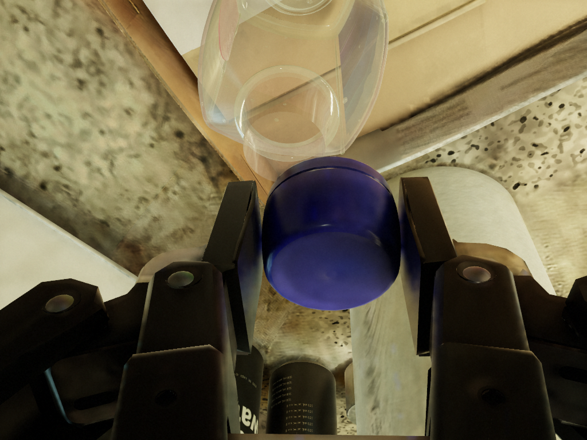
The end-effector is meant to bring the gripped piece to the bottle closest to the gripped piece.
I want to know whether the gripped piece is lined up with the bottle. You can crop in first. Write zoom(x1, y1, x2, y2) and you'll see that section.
zoom(190, 50, 490, 350)
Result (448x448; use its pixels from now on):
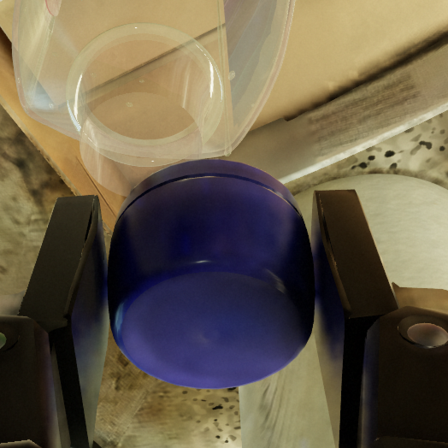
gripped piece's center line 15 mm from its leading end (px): (210, 299)
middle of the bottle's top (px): (140, 148)
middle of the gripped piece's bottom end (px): (208, 229)
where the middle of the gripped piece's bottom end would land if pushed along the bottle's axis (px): (206, 145)
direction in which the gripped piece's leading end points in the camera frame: [0.03, -0.70, 0.71]
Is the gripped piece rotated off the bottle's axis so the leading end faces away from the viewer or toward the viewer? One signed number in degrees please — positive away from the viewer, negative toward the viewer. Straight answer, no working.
-6
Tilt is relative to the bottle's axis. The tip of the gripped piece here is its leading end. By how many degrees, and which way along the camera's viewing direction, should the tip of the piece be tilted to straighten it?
6° away from the camera
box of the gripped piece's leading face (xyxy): [115, 155, 302, 292]
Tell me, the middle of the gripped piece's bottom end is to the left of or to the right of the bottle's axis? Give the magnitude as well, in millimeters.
12.0 mm right
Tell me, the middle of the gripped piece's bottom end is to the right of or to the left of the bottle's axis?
right
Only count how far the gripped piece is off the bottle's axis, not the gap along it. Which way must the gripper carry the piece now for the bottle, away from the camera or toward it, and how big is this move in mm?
Away from the camera, 1.0 mm.
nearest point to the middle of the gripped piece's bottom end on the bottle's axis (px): (133, 232)
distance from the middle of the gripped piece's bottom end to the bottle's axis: 12.0 mm
